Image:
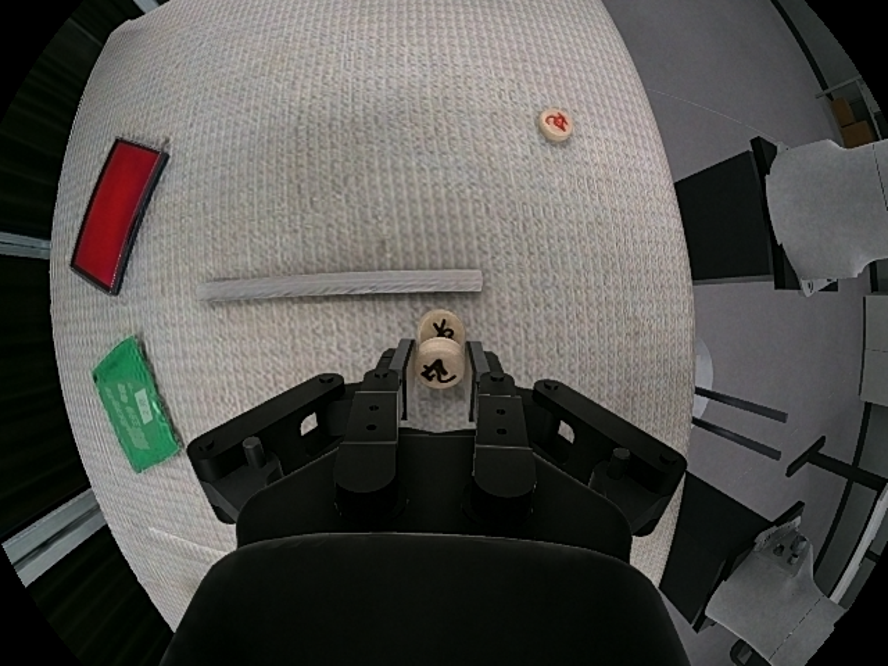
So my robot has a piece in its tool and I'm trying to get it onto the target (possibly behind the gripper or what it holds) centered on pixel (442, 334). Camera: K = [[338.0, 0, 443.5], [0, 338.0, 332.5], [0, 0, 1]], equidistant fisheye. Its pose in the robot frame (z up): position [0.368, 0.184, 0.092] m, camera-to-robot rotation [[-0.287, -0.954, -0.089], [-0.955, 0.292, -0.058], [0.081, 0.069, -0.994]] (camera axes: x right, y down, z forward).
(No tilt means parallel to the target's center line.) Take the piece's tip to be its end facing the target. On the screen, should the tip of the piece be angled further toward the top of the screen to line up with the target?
No

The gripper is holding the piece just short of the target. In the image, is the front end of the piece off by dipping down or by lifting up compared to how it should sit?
up

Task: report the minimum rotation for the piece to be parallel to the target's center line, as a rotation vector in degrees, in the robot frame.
[12, 25, 0]

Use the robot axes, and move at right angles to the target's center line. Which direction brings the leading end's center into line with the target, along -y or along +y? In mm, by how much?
-y, 4.6 mm

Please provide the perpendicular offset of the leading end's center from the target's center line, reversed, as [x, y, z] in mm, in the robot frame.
[8.9, -4.6, 0.0]

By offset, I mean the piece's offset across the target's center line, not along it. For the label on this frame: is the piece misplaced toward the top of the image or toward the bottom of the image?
Bottom

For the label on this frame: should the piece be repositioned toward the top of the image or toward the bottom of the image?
Top

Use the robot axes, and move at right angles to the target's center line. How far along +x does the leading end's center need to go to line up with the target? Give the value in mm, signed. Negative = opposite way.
8.9

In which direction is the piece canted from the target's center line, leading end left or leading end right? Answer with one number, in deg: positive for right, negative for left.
4

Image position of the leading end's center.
x=440, y=356

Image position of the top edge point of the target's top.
x=442, y=311

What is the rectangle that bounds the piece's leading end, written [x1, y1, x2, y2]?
[415, 335, 464, 375]

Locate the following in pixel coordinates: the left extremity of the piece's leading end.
x=415, y=355

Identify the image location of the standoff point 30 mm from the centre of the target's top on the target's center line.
x=447, y=340

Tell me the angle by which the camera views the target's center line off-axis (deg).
6°

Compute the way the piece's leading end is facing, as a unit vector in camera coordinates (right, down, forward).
[0.00, -0.53, 0.85]

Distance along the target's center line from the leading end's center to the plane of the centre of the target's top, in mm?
Unclear from nearly end-on: about 0 to 16 mm. A look from the side would settle it.

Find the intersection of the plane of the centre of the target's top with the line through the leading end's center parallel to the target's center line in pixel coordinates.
x=438, y=354
